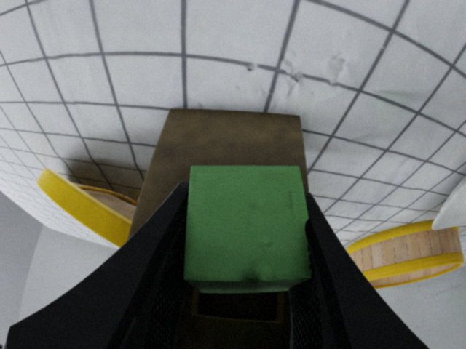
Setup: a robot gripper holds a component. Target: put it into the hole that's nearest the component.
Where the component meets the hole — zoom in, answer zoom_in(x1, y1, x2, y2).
zoom_in(110, 139, 320, 349)
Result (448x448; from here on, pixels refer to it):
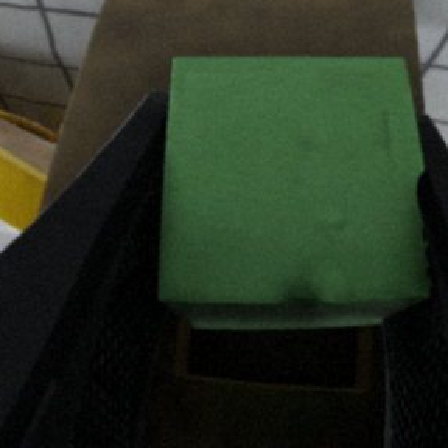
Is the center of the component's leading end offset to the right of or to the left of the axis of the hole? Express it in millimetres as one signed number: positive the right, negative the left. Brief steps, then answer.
Leading end at (286, 236), hole at (278, 290)
Gap along the axis ≈ 0.5 mm
Pushed straight in, it lands at (286, 236)
Its miss has a component of 8.6 px to the right
Scale that way ≈ 5.48 px/mm
Offset = 8.6 / 5.48 = 1.6 mm
So: 1.6
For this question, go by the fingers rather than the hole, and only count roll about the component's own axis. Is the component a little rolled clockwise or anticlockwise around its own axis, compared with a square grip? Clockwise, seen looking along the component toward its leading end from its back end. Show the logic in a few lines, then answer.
Across its leading end, its midline runs from (196, 236) to (375, 232)
Square in the fingers, that would run from (197, 226) to (375, 241)
So it's rolled about 6° anticlockwise
So: anticlockwise
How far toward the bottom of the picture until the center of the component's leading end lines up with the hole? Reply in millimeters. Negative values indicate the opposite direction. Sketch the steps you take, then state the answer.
Leading end at (286, 236), hole at (278, 290)
Gap along the axis ≈ 0.5 mm
Pushed straight in, it lands at (286, 236)
Its miss has a component of 54.0 px toward the top of the picture
Scale that way ≈ 5.24 px/mm
Offset = 54.0 / 5.24 = 10.3 mm
So: 10.3
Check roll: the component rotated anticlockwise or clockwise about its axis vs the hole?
anticlockwise
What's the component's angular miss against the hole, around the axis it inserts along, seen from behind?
6 degrees counterclockwise
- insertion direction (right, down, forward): [0.01, 0.54, 0.84]
